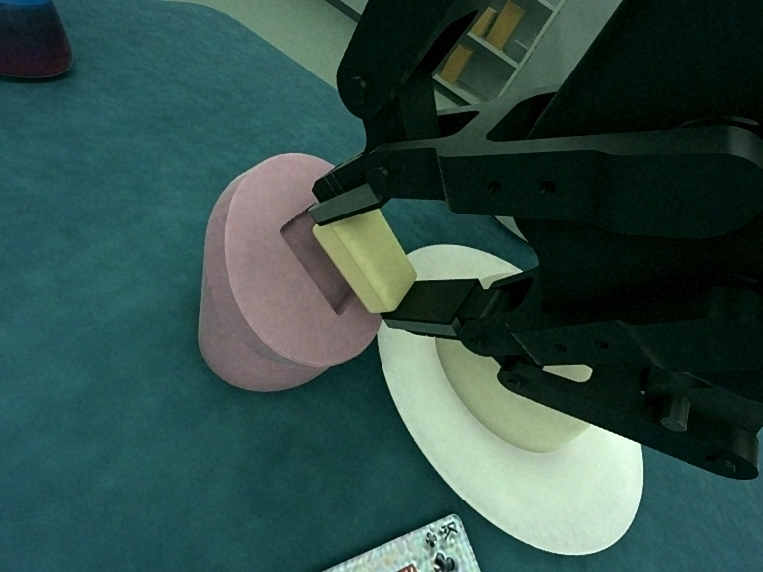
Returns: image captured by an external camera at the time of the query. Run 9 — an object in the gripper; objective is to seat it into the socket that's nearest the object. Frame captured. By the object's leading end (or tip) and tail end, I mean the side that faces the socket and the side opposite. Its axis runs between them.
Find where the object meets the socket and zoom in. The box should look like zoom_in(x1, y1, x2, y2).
zoom_in(200, 170, 400, 370)
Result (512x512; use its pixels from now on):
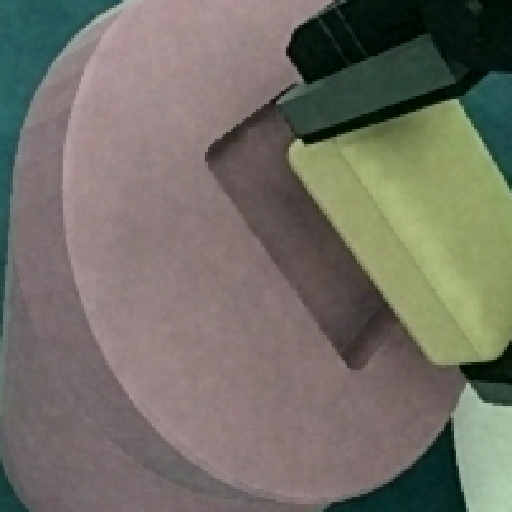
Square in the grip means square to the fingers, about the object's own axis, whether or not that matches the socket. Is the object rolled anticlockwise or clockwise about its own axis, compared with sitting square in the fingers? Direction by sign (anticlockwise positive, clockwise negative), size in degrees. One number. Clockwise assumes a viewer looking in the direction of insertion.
0
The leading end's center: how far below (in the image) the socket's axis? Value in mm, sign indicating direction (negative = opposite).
2
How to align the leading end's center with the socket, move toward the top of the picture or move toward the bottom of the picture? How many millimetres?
2 mm up
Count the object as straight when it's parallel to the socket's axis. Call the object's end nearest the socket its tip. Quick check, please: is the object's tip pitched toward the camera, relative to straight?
No
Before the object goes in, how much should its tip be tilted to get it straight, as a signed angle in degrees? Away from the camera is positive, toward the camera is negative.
-4°
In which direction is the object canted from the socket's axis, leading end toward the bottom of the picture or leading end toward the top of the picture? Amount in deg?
2° down
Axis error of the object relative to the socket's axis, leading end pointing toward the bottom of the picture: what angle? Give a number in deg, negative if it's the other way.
2
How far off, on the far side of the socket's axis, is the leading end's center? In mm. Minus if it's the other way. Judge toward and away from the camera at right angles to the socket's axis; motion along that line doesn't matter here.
1
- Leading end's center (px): [398, 226]
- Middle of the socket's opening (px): [328, 228]
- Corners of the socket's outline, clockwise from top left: [199, 155], [299, 73], [427, 284], [357, 381]
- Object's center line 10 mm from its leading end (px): [443, 215]
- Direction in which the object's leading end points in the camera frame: [-0.73, 0.13, 0.67]
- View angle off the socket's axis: 45°
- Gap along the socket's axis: 15 mm
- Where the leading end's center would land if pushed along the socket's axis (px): [336, 240]
